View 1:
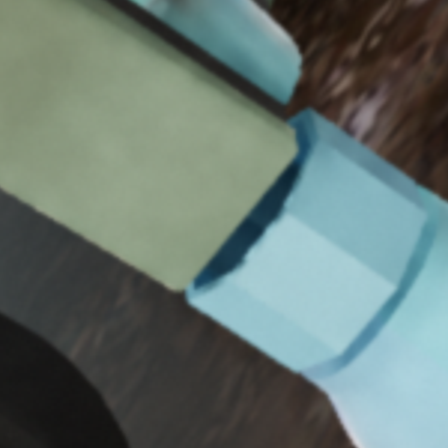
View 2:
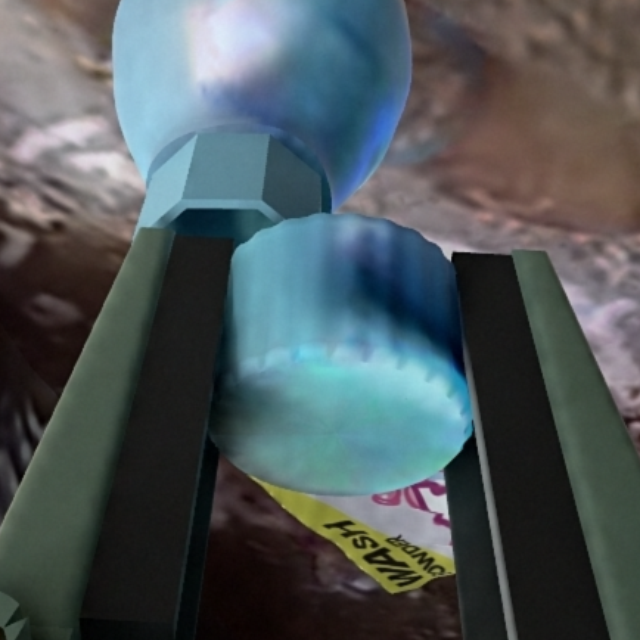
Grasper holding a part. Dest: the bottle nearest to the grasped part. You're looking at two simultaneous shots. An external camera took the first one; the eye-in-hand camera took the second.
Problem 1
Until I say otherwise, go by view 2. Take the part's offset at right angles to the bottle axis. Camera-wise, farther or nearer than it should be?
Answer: Nearer
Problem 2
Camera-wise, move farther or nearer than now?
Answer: Farther
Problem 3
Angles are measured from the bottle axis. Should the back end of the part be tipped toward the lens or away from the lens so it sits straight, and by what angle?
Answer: Toward the lens, 10°
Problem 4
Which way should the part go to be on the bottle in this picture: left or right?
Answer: left
